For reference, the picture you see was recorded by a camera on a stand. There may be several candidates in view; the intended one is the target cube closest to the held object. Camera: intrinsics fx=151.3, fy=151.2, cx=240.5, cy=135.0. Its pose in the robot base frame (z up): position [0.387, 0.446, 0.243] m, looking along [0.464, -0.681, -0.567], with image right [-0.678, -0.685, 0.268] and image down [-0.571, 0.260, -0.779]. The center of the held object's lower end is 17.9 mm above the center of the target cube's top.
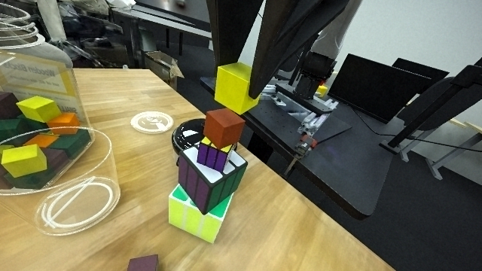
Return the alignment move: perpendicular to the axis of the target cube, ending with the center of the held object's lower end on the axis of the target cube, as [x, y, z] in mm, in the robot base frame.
[7.5, -0.5, 0.0]
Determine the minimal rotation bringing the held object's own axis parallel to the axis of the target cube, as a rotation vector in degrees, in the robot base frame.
[7, 2, 0]
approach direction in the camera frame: [-0.27, 0.78, 0.57]
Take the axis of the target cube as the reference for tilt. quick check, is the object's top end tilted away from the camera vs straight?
no
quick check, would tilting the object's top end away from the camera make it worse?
no
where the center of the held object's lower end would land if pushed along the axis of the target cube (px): (231, 120)
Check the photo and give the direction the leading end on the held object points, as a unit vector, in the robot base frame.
[0.03, -0.11, -0.99]
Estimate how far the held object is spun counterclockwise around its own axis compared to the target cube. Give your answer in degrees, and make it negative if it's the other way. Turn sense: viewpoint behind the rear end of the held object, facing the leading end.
11
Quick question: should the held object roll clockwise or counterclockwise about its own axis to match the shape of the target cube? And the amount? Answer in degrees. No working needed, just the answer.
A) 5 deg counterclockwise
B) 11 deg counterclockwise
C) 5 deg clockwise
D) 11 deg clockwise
D
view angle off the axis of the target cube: 61 deg
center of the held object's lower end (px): (236, 102)
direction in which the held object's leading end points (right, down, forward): [-0.21, 0.72, 0.66]
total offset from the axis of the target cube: 7.5 mm
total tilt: 7 deg
